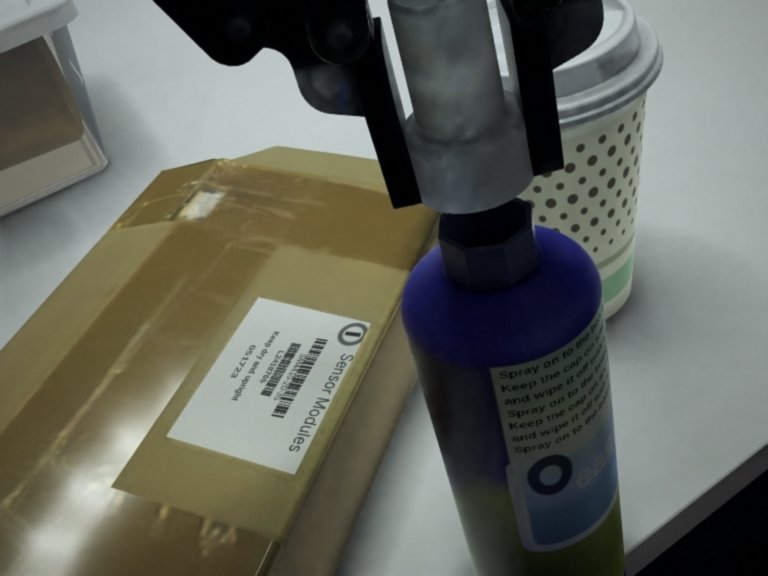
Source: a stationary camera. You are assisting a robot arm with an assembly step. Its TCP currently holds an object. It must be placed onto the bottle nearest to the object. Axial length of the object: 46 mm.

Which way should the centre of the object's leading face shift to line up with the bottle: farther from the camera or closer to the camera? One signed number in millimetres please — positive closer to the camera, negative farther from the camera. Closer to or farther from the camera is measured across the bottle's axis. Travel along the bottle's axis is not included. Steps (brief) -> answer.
Bottom at (474, 175), bottle at (484, 220)
Gap along the axis ≈ 11.2 mm
Pushed straight on, it lands at (481, 214)
Its miss has a component of 6.7 px farther from the camera
Scale that way ≈ 2.48 px/mm
Offset = 6.7 / 2.48 = 2.7 mm
Final answer: 2.7

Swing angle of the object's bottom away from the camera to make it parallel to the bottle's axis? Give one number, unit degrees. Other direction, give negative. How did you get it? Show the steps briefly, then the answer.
Bottom at (474, 175)
30 mm back along its center line: (448, 58)
If it were straight, that would be at (450, 56)
The difference has a component of 1.3 px closer to the camera
At about 2.13 px/mm, that's 1.3 / 2.13 = 0.6 mm
Its top leans asin(0.6 / 30) = 1° that way, so its bottom points farther from the camera
Final answer: -1
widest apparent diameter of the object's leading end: 127 px
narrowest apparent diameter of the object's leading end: 71 px
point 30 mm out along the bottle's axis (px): (462, 109)
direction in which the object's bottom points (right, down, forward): [0.24, 0.73, 0.64]
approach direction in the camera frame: [0.23, 0.74, 0.63]
